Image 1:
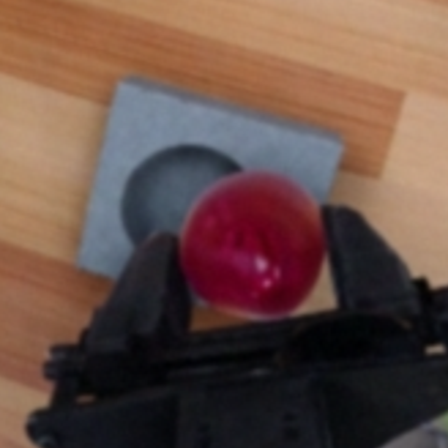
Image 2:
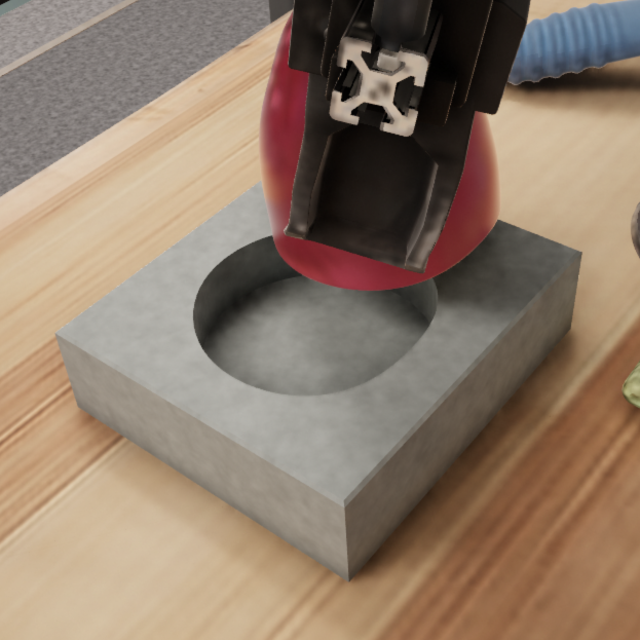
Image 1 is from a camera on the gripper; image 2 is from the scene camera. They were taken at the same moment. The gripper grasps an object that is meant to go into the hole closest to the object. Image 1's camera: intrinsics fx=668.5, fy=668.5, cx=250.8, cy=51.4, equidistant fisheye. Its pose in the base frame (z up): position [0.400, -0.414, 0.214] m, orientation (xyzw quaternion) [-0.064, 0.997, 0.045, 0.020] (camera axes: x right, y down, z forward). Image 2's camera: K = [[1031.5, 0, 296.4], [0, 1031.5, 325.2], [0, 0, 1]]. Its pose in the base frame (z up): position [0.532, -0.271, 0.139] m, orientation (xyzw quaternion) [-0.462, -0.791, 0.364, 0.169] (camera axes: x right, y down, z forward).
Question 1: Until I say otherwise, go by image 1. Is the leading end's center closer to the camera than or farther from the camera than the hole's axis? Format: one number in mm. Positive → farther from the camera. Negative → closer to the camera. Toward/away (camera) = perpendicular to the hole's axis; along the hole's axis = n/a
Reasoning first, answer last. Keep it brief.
Image 1: leading end at x=254, y=237, hole at x=189, y=212
Image 2: leading end at x=385, y=218, hole at x=314, y=304
Let g be the gap along the axis, d the offset away from image 1's camera, and s the offset to the right in image 1
s ≈ 21.1 mm
In image 1 it looks -0.5 mm out along the axis: 0.35 g + 0.93 d - 0.14 s = -0.5
In image 2 it looks 14.6 mm out along the axis: 0.75 g - 0.43 d + 0.51 s = 14.6
Solving: g = 5.5 mm, d = 0.6 mm
=> 0.6

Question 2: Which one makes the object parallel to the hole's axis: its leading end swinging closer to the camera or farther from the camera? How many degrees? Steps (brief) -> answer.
If it were straight, the object would be seen about 21° from end-on
It's seen about 15° from end-on
Its tail end leans 21 - 15 = 6° closer to the camera, so its leading end points farther from the camera
=> 6 degrees closer
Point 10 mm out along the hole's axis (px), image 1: x=184, y=223
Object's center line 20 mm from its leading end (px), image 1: x=252, y=256
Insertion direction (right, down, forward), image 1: [0.05, -0.09, 1.00]
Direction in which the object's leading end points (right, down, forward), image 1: [0.03, 0.01, 1.00]
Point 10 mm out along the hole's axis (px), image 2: x=310, y=260
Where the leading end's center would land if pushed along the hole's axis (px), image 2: x=385, y=242
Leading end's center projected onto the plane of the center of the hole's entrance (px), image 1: x=255, y=231
